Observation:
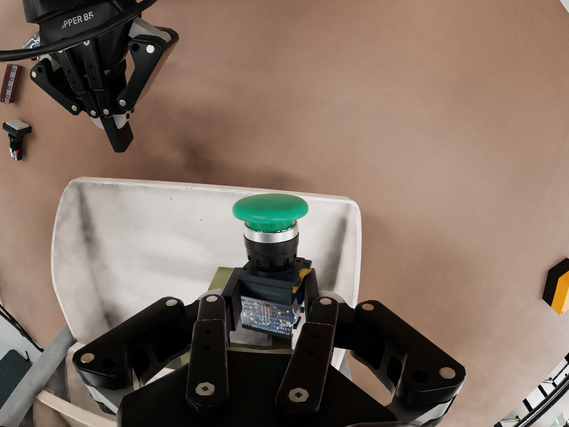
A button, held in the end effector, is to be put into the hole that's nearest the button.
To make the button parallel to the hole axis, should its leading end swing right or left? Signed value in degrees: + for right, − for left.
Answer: -5

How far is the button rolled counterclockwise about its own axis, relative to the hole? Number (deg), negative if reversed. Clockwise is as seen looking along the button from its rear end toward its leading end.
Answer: -17

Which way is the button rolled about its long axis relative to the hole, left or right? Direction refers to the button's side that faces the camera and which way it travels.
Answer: left

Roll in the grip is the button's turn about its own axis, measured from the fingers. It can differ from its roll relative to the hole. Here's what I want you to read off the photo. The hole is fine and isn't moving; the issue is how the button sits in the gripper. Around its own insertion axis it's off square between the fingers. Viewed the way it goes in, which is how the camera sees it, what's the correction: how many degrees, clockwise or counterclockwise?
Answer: 17 degrees counterclockwise

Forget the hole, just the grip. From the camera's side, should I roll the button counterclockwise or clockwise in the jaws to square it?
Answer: counterclockwise

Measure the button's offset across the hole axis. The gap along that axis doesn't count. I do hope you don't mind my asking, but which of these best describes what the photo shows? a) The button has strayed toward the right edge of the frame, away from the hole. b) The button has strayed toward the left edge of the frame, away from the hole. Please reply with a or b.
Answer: a

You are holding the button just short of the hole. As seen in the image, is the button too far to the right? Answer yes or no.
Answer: Yes

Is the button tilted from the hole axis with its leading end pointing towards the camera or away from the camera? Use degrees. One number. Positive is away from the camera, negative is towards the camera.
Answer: -1

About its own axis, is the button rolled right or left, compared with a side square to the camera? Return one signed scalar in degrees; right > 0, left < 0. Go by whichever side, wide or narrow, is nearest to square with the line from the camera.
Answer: -22

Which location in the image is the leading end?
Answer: (274, 319)

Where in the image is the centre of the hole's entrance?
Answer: (241, 323)

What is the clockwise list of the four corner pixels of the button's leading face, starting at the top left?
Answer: (260, 302), (305, 310), (291, 339), (242, 328)

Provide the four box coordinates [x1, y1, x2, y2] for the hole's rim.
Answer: [209, 305, 270, 342]

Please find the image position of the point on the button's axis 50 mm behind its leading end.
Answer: (271, 249)

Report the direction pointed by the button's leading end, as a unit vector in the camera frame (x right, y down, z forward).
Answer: [0.02, 0.95, 0.30]

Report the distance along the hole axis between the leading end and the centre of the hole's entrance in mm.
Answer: 5.4 mm

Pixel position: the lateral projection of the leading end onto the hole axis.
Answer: (241, 317)

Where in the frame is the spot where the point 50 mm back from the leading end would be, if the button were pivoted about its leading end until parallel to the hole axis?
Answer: (279, 250)

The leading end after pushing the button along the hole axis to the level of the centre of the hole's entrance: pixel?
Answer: (274, 325)
